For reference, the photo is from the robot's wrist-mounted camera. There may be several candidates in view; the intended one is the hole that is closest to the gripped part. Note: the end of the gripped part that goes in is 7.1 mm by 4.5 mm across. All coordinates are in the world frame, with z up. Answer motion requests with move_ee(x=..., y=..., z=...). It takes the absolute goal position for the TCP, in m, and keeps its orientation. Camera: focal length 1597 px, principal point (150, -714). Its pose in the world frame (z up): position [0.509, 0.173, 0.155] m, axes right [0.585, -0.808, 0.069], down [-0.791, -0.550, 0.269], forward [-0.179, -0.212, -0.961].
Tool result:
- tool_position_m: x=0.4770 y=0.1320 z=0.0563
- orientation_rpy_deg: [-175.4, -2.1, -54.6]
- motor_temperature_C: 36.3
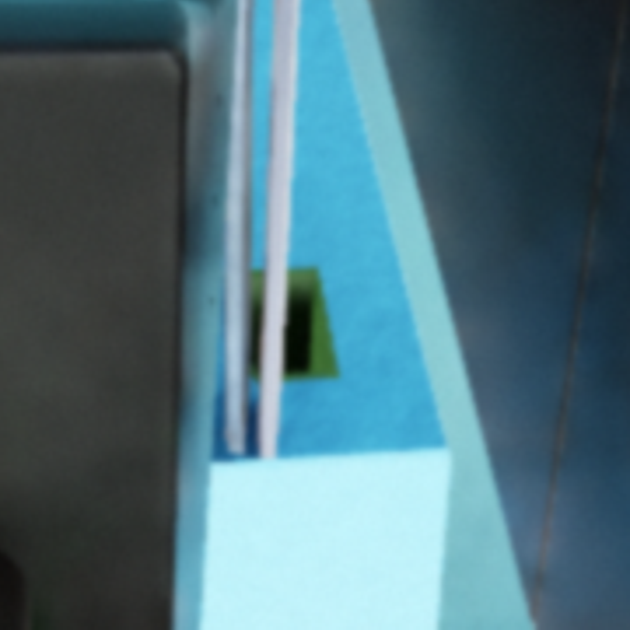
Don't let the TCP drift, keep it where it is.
move_ee(x=0.4770, y=0.1320, z=0.0563)
